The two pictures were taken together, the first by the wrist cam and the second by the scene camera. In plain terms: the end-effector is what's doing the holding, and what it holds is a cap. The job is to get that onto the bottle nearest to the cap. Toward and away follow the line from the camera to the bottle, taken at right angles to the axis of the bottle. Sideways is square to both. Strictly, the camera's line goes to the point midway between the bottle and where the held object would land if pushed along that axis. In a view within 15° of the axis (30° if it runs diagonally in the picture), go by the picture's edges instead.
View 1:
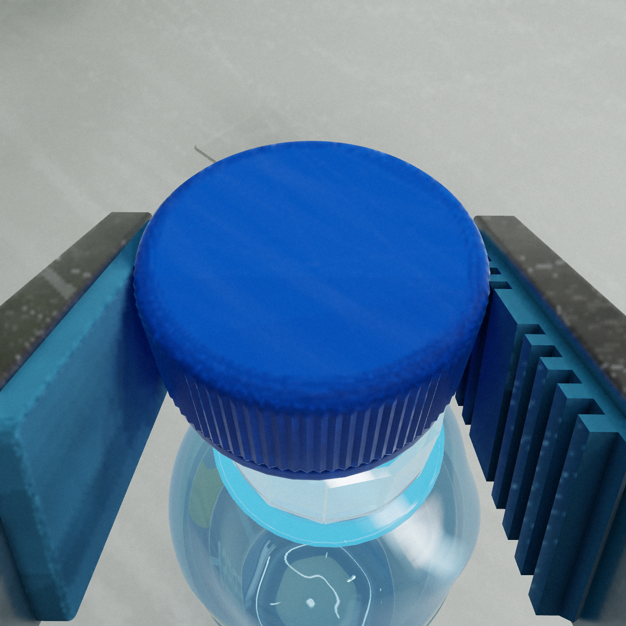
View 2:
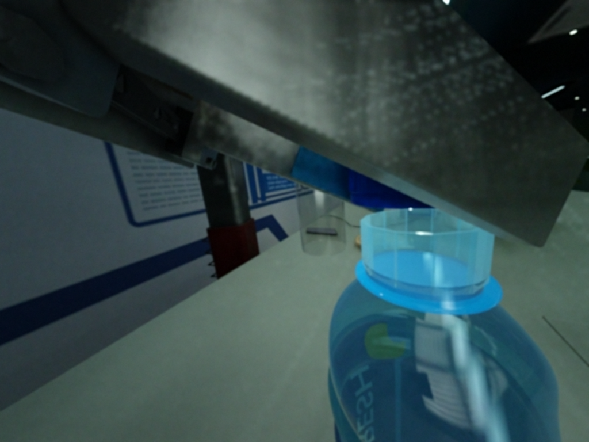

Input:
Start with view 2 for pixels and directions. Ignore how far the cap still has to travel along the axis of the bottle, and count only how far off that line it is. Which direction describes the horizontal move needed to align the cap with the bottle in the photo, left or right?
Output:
Right

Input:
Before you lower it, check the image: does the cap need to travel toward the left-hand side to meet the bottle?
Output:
No

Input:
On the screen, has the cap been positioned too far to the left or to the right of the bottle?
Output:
It has been positioned too far to the left.

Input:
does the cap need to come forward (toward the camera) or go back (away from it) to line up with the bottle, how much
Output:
forward, 2.8 mm
